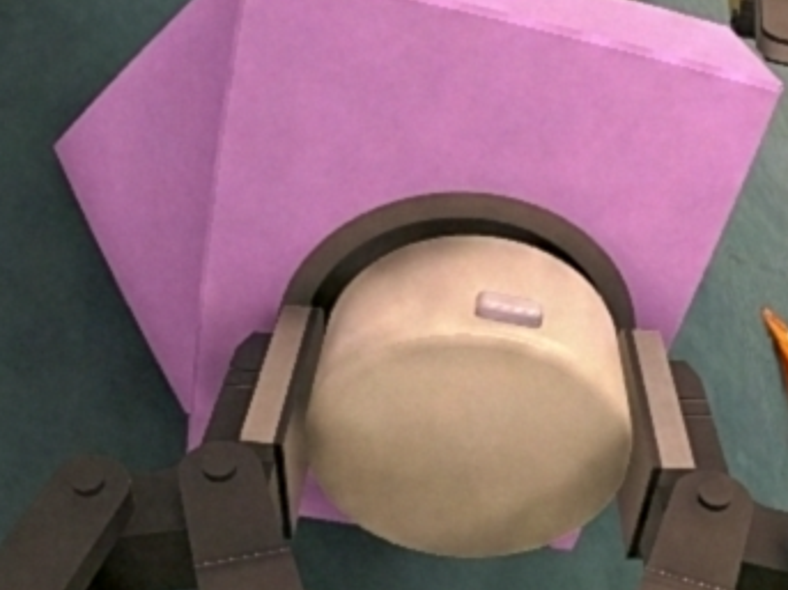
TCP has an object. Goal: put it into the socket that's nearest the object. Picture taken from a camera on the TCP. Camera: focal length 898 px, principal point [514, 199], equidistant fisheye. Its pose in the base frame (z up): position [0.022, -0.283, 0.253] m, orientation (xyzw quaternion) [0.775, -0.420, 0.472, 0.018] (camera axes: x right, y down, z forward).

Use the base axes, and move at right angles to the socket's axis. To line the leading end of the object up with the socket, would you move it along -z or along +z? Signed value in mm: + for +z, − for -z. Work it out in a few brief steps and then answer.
Move right ≈ -2.6 mm, along [0.29, -0.62, 0.73]
Move farther from the camera ≈ 0.8 mm, along [-0.23, -0.79, -0.57]
z: -2.6 × 0.73 + 0.8 × -0.57 = -2.4 mm
Answer: -2.4
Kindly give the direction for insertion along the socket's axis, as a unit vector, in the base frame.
[0.93, 0.00, -0.37]
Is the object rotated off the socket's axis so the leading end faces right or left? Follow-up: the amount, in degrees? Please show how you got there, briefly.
Leading end at [470, 358]
20 mm back along its center line: [468, 433]
If it were straight, that would be at [477, 432]
The difference has a component of 8.8 px left
At about 5.94 px/mm, that's 8.8 / 5.94 = 1.5 mm
Its tail end leans asin(1.5 / 20) = 4° that way, so its leading end points right
Answer: 4° right
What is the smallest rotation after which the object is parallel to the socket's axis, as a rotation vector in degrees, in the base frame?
[1, 4, 2]
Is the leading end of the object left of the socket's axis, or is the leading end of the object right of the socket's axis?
right
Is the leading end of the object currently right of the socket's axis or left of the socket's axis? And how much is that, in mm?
2.6 mm right
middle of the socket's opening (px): [456, 351]
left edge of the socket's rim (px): [303, 360]
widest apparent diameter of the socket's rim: 307 px
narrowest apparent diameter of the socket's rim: 241 px
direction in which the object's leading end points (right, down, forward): [-0.02, -0.50, 0.87]
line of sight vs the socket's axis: 39°
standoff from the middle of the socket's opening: 3.4 mm
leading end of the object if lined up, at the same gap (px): [457, 362]
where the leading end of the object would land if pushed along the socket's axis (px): [470, 346]
